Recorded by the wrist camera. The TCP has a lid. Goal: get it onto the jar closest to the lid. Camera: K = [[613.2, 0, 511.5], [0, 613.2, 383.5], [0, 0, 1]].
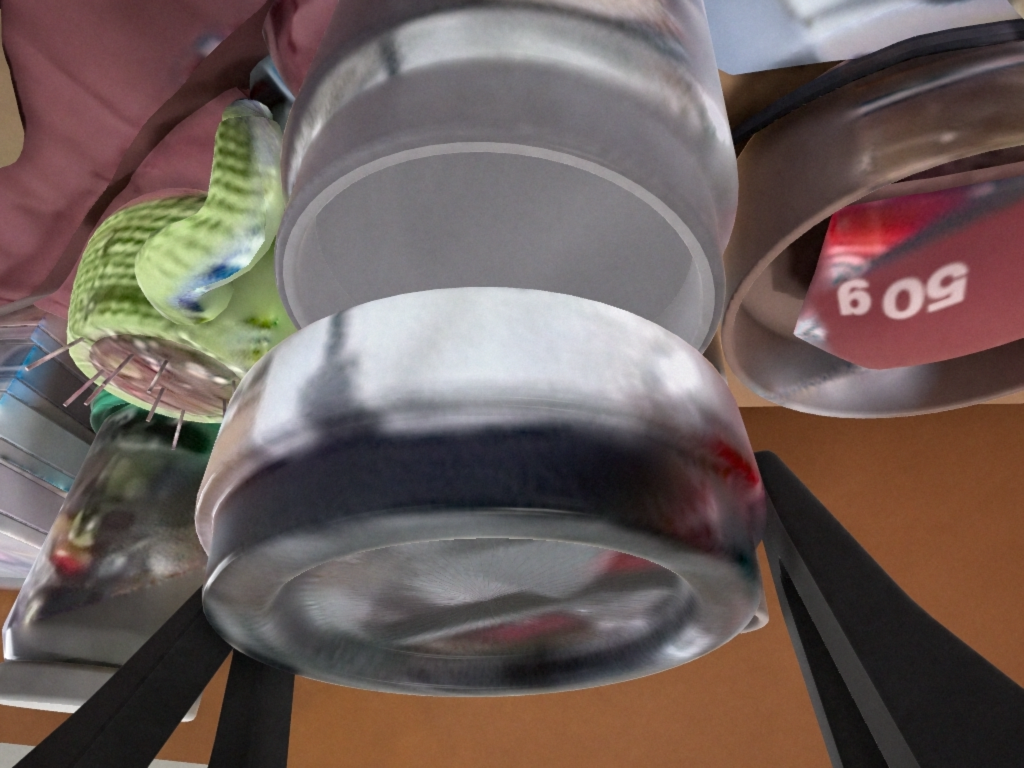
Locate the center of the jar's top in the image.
[497, 323]
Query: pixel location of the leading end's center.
[486, 469]
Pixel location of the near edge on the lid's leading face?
[502, 282]
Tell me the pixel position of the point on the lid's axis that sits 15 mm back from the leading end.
[486, 550]
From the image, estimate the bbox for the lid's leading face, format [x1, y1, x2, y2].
[227, 282, 739, 567]
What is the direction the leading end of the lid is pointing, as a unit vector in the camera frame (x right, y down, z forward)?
[-0.03, -0.77, 0.64]
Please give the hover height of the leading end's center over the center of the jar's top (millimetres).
26
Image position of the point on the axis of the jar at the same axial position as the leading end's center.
[485, 447]
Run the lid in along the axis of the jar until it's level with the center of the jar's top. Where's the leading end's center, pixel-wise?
[498, 349]
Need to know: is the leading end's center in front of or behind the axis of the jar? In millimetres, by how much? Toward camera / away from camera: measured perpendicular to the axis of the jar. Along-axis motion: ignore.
8 mm behind
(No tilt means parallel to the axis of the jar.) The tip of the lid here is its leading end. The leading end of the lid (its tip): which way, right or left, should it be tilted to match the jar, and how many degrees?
Right, 5°
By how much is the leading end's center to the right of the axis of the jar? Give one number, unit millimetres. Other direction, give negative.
+1
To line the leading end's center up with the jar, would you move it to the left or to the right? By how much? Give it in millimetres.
1 mm left
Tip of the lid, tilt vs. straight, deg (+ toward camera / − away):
-7°
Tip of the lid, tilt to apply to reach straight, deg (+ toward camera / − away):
7°
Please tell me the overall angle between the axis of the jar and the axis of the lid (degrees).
8
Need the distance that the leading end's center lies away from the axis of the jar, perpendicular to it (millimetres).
8
